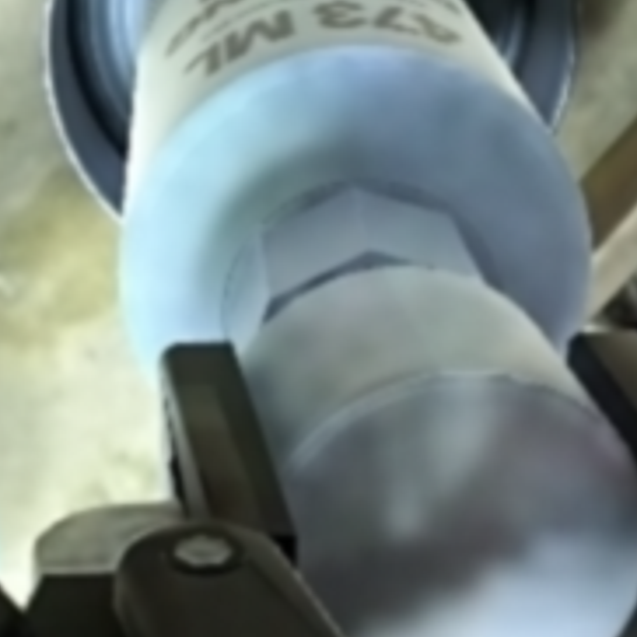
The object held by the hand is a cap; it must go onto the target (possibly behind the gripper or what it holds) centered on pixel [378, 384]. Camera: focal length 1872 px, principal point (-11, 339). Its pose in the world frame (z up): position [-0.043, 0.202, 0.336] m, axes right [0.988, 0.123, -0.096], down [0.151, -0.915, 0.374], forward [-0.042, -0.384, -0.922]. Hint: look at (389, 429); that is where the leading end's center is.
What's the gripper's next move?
Tilt the cap's rear end 6° to the left, pivoting on its leading end. Move the cap 2 mm nearer to the camera. Then slide it straight on.
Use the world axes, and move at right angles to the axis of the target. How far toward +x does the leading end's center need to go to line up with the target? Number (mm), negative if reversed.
-1
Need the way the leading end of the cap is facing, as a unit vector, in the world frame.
[-0.10, -0.02, -0.99]
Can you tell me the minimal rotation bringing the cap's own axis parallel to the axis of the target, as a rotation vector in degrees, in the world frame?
[1, -6, 0]
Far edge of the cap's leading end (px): (424, 576)
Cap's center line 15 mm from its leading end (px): (425, 501)
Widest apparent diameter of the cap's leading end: 354 px
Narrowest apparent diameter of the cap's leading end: 311 px
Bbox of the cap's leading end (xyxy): [215, 264, 564, 582]
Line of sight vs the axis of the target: 24°
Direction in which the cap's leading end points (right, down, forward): [0.00, -0.37, 0.93]
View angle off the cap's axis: 27°
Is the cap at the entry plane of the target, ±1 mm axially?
No
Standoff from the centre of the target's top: 6 mm
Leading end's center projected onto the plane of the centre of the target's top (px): (383, 402)
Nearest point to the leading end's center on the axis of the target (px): (384, 410)
